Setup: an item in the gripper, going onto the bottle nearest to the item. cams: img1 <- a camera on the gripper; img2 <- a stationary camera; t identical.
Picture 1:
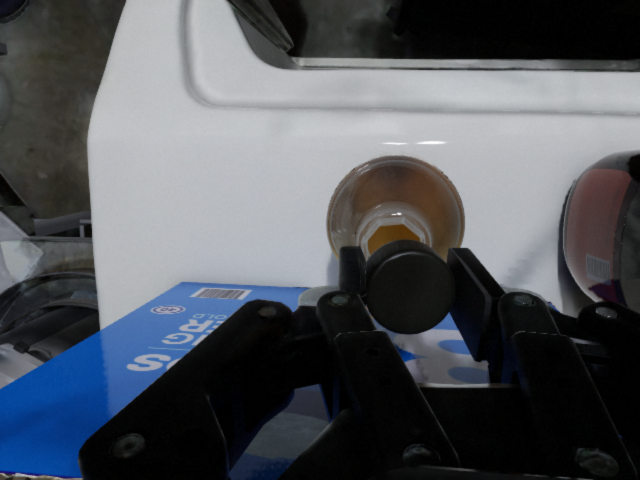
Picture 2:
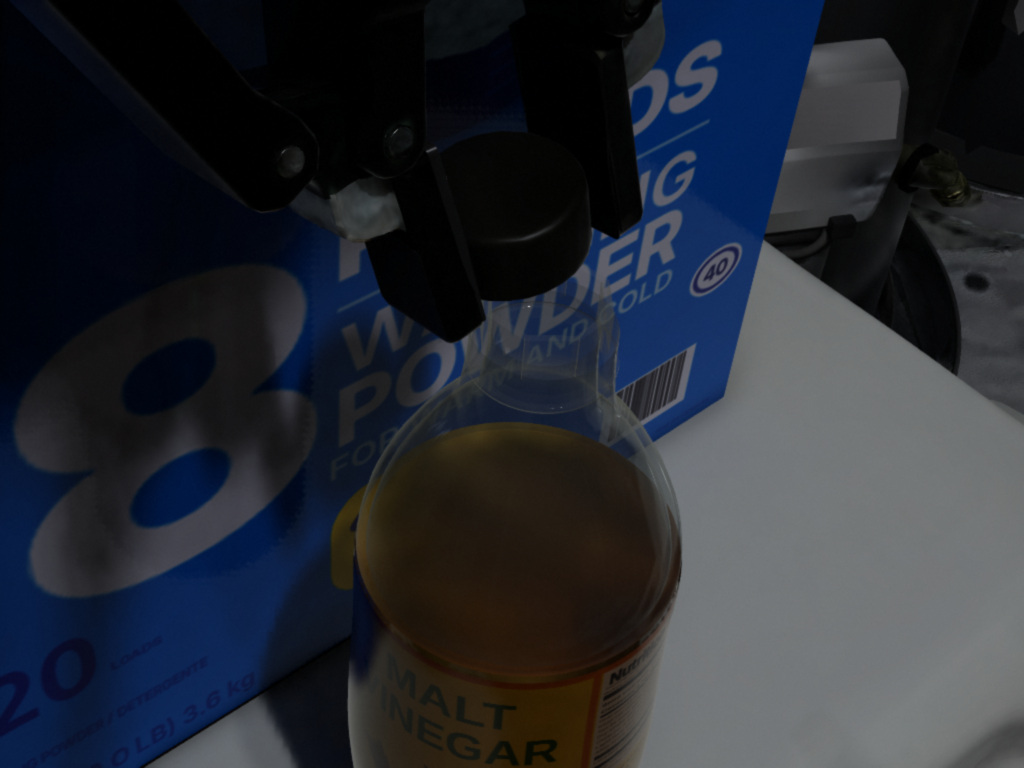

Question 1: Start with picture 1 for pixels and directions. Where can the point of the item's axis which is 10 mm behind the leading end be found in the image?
(409, 290)
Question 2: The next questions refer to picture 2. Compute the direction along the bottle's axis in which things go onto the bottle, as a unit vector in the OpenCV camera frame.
[-0.07, 0.71, 0.70]
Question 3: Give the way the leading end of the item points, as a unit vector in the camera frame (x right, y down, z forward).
[0.07, 0.65, 0.76]
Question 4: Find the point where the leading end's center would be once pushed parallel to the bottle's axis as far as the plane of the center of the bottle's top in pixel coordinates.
(502, 280)
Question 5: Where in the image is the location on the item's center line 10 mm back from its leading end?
(501, 197)
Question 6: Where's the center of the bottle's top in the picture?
(547, 296)
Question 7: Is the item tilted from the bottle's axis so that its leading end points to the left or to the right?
Right
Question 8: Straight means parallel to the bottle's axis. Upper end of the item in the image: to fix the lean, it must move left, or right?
right
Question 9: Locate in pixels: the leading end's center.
(506, 240)
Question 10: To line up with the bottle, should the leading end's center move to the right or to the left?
Right
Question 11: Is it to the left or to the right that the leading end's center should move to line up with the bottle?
Right
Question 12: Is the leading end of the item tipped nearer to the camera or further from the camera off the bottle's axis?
Further
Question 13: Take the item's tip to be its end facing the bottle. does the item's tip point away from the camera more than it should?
yes
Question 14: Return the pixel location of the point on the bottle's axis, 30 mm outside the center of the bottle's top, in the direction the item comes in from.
(564, 158)
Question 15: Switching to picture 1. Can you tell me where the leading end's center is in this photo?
(403, 281)
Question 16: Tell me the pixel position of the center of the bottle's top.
(394, 252)
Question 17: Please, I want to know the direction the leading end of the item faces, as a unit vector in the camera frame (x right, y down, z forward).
[-0.01, -0.21, 0.98]
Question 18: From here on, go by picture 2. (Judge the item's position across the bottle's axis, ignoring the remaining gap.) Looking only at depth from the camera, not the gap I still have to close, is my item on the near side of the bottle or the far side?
It's on the far side.
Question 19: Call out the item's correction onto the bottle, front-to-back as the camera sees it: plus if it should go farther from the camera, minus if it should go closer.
-3 mm
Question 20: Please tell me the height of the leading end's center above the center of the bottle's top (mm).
9
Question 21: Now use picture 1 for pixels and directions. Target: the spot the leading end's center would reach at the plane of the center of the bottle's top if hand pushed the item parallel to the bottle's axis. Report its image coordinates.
(403, 274)
